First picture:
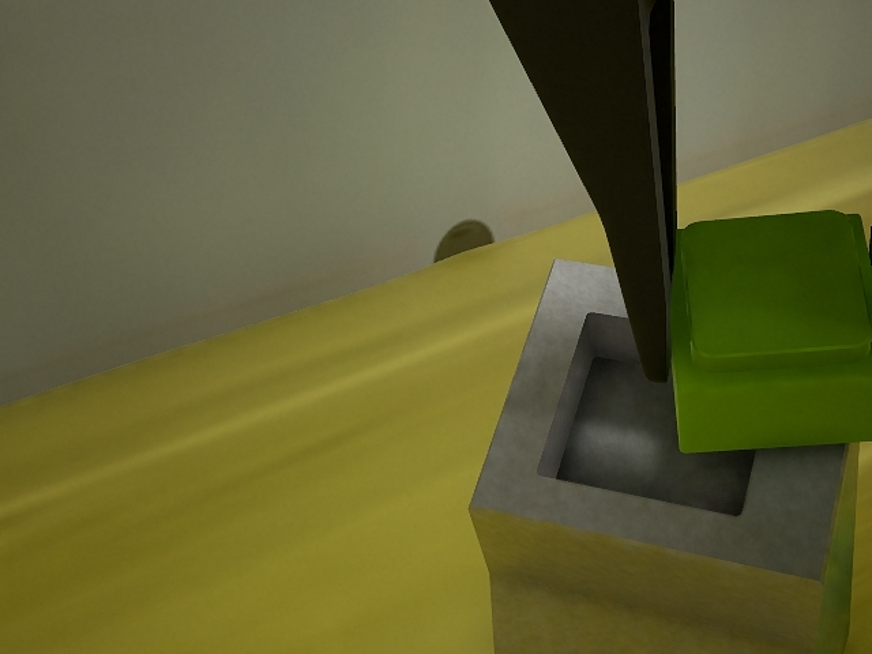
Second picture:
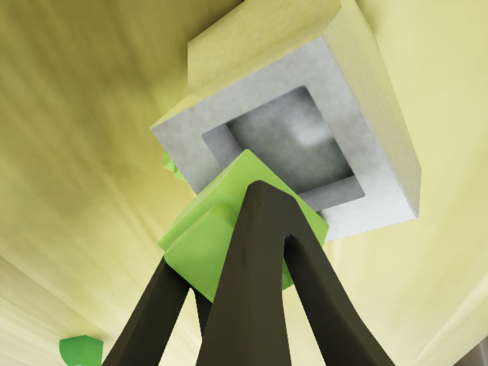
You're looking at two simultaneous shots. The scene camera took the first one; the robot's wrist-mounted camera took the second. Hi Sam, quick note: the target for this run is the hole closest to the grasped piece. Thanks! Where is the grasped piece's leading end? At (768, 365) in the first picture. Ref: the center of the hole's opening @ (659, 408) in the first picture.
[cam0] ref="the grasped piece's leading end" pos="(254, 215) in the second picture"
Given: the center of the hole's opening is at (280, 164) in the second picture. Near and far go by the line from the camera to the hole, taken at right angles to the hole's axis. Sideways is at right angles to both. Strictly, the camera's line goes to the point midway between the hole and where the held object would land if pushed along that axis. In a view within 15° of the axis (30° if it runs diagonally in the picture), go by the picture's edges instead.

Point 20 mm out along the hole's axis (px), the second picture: (256, 206)
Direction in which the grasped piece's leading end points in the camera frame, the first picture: [0.17, 0.57, 0.80]
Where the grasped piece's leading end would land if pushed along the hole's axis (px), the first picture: (768, 368)
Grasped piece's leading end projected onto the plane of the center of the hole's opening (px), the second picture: (255, 213)
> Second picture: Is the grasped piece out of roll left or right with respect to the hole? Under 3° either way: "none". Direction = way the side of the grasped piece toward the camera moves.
Left
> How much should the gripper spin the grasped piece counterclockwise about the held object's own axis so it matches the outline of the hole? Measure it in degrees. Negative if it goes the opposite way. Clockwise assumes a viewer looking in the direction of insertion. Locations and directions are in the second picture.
-17
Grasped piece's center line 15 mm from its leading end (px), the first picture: (771, 313)
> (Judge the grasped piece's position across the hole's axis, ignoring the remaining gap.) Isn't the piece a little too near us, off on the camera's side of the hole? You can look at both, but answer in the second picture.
No
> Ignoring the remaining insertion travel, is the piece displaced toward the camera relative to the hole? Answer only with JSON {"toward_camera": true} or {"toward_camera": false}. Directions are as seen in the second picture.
{"toward_camera": false}
